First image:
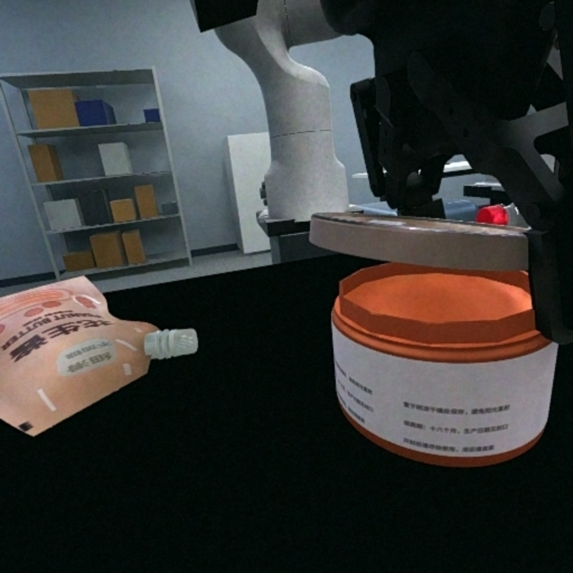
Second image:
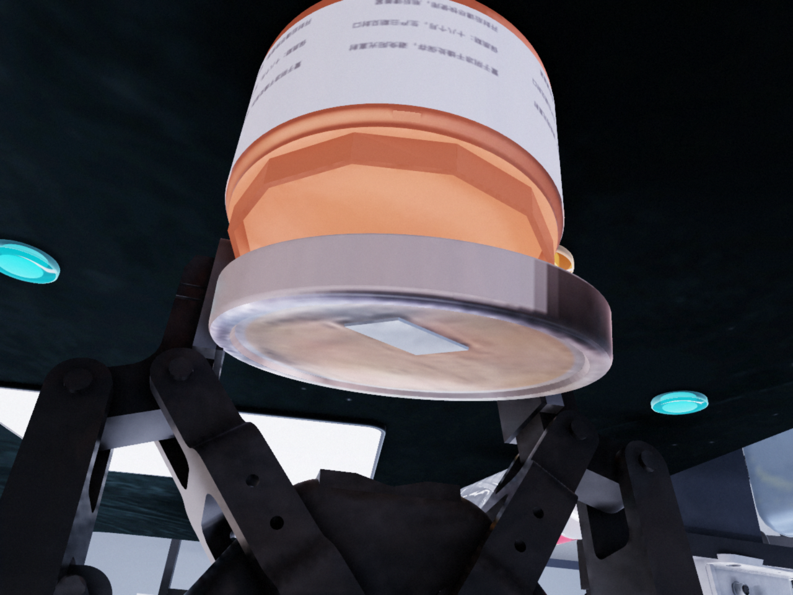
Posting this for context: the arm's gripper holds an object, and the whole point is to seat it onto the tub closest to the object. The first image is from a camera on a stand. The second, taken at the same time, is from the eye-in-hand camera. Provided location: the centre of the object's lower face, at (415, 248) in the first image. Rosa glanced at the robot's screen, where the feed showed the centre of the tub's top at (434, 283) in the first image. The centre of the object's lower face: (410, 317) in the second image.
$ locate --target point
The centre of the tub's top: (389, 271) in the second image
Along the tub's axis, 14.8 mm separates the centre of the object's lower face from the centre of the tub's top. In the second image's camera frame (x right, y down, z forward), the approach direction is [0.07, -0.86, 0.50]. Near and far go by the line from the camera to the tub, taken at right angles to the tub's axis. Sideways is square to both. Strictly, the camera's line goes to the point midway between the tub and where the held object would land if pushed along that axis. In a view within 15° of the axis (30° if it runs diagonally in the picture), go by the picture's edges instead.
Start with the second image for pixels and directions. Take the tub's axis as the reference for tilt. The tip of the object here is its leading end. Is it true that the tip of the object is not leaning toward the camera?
No

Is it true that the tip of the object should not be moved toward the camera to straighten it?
Yes

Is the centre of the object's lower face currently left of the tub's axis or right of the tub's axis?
Right

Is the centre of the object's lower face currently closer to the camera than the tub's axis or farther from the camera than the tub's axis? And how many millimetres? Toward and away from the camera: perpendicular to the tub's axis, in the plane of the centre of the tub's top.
Closer, 4.5 mm
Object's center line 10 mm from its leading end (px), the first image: (419, 223)
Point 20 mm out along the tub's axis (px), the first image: (435, 235)
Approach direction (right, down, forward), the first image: [0.10, 0.95, 0.31]
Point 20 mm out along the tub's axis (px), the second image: (382, 344)
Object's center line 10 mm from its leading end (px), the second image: (407, 360)
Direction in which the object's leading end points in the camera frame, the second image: [0.09, -0.94, 0.34]
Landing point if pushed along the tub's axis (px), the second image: (414, 263)
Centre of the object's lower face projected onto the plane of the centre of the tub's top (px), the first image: (415, 282)
